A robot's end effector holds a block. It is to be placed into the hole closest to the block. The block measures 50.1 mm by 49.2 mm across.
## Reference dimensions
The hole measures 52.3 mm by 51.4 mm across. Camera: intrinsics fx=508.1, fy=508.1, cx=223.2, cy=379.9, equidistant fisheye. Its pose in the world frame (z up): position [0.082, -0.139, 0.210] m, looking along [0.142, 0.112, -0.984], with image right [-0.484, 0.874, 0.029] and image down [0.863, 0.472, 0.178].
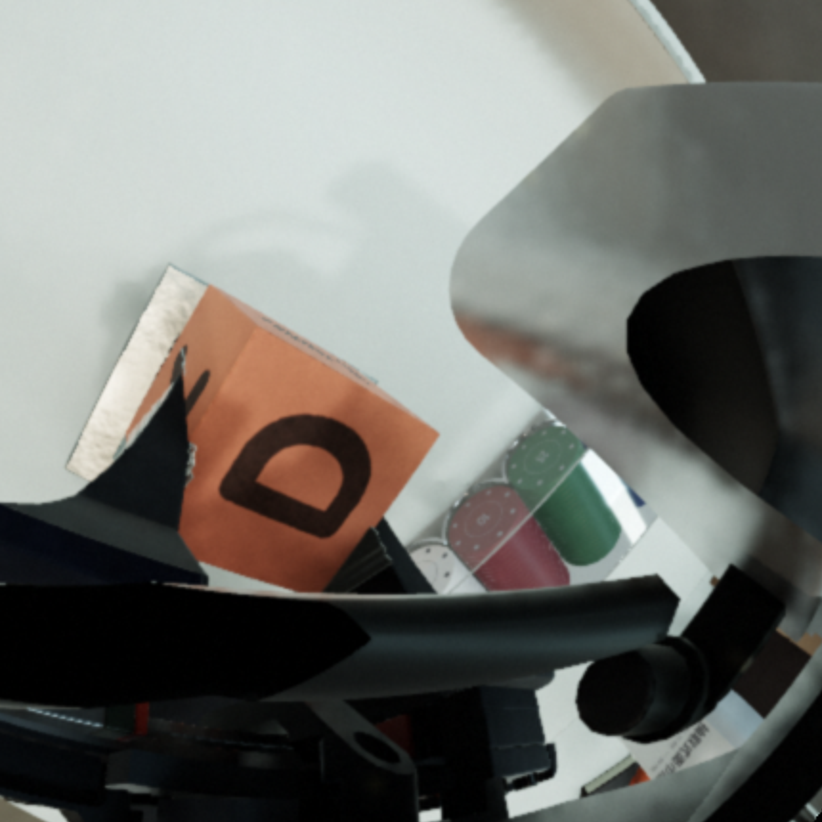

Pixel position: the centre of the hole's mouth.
[212, 432]
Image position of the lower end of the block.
[240, 397]
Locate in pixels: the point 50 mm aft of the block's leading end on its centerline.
[294, 485]
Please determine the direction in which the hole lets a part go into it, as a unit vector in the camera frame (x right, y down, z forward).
[-0.03, -0.18, 0.98]
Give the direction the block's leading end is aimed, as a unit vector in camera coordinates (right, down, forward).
[-0.19, -0.33, 0.92]
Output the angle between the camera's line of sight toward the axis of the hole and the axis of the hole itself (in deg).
16°
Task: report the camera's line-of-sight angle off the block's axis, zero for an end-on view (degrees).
25°
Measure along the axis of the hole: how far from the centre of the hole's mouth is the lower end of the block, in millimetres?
22.6 mm
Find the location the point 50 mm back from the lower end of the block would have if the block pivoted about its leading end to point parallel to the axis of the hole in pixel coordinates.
[255, 451]
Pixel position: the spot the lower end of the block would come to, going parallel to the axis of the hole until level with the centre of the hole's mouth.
[236, 383]
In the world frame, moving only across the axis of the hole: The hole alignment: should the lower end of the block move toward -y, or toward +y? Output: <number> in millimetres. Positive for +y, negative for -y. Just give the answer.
+1.1
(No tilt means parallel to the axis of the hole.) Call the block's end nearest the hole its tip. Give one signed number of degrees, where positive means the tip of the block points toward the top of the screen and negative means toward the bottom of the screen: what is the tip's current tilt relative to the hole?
9
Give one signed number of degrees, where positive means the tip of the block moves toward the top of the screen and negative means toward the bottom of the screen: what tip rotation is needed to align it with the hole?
-9
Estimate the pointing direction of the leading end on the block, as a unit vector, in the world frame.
[-0.06, -0.22, -0.97]
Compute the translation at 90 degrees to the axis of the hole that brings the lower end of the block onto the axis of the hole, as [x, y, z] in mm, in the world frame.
[18.8, 1.1, 0.0]
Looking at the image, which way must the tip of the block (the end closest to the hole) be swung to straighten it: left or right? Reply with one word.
right
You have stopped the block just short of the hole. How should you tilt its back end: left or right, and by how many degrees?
Left, 9°
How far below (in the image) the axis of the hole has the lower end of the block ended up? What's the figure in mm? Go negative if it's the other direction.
-17.0
